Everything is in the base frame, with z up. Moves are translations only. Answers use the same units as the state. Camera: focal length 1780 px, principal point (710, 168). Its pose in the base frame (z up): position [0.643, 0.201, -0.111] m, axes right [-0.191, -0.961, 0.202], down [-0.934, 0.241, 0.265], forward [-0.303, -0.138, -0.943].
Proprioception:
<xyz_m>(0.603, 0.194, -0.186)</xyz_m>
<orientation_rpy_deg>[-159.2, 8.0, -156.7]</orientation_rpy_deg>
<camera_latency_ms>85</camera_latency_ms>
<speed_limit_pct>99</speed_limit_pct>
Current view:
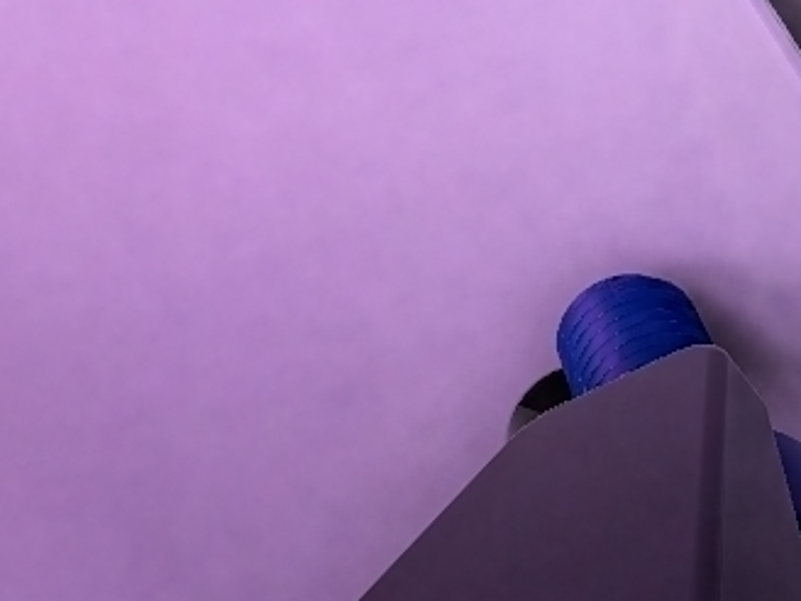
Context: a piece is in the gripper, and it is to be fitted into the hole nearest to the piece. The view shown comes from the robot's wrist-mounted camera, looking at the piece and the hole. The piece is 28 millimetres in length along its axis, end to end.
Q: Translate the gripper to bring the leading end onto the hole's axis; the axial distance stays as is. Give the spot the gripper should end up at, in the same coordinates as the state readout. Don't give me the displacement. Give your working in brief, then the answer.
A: Now at (0.603, 0.194, -0.186)
Move by (-0.007, 0.004, 0.000)
x: 0.603 - 0.007 = 0.596
y: 0.194 + 0.004 = 0.198
z: -0.186 + 0.000 = -0.186
Answer: (0.596, 0.198, -0.186)
